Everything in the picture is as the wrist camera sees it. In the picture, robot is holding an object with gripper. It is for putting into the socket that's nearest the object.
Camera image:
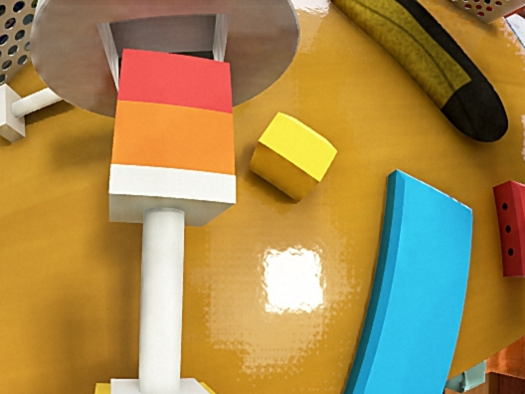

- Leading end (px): (168,83)
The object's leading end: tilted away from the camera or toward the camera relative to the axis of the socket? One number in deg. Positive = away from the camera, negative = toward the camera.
-1
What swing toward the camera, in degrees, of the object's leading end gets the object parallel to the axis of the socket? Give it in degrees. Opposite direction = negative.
-1
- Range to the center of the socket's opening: 11.5 cm
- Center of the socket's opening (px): (166,56)
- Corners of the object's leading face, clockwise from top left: (123,48), (229,63), (202,112), (118,103)
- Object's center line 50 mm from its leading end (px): (163,226)
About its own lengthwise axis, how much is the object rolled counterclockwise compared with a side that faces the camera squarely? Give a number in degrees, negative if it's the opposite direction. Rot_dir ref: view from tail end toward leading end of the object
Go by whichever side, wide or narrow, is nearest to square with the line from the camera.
-9
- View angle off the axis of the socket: 48 degrees
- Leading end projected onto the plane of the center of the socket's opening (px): (167,71)
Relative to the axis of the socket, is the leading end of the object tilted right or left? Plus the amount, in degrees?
Right, 6 degrees
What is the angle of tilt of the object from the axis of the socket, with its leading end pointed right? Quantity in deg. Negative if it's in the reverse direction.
6
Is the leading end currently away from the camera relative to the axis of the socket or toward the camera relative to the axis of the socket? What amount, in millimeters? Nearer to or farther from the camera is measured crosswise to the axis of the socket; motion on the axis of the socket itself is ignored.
Away, 8.2 mm
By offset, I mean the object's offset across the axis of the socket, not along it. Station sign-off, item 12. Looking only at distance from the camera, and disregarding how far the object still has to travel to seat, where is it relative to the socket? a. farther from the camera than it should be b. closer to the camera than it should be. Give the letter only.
a
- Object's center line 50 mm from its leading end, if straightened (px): (180,224)
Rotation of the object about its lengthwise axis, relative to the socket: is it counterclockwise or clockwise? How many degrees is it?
Clockwise, 12 degrees
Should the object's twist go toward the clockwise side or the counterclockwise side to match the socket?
counterclockwise
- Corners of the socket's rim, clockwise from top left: (96,24), (230,13), (219,86), (118,94)
